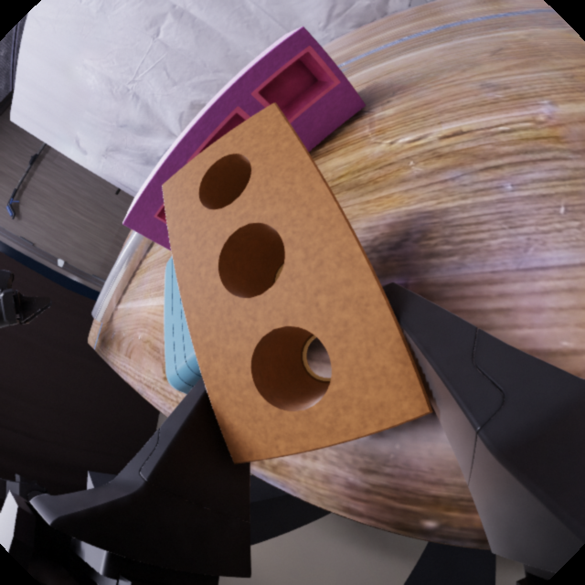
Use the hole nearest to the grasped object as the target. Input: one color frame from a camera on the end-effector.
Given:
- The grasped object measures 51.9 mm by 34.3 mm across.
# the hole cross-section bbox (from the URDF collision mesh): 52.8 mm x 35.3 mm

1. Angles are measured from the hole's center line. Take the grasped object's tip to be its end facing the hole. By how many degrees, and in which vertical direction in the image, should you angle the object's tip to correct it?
23° down
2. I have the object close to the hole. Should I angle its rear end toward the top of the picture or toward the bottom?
Top
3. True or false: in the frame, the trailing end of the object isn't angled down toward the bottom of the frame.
False
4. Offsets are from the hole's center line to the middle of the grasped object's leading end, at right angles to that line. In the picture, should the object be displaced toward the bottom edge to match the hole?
Yes
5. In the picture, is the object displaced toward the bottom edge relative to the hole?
No
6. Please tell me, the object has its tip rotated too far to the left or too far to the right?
Too far to the left.
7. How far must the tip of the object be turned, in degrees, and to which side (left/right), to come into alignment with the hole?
6 degrees, right
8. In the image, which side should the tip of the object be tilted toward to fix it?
Right
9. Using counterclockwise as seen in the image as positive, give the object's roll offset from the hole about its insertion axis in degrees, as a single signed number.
-9
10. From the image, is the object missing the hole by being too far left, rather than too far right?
Yes
